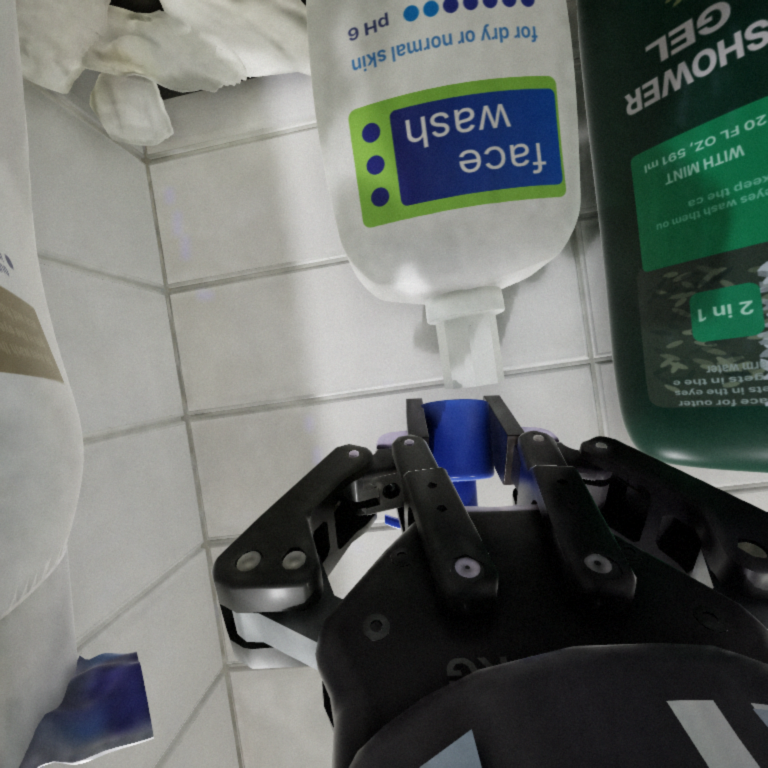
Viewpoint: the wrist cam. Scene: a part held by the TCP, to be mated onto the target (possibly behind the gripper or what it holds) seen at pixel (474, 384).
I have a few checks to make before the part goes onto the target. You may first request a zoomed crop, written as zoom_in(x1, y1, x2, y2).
zoom_in(380, 330, 580, 530)
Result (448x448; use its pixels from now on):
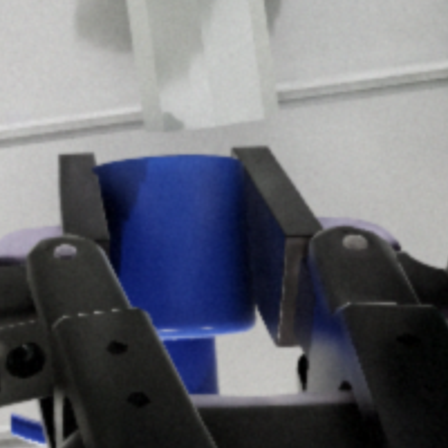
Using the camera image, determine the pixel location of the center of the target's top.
(211, 123)
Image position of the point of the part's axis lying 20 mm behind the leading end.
(171, 272)
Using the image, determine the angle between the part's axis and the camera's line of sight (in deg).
82
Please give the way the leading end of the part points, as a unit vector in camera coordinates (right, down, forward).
[-0.03, -0.98, 0.21]
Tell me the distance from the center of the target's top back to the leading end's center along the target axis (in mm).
7.3
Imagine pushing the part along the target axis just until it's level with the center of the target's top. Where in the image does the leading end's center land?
(158, 130)
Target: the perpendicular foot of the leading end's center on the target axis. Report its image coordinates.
(216, 160)
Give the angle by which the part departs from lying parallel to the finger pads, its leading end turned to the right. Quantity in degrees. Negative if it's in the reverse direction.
0
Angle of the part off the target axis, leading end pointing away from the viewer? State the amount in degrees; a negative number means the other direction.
14
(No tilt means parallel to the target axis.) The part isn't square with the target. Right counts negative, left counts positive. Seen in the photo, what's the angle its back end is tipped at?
3°
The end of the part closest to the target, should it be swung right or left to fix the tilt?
It should be swung left.
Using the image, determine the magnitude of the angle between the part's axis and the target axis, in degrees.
14
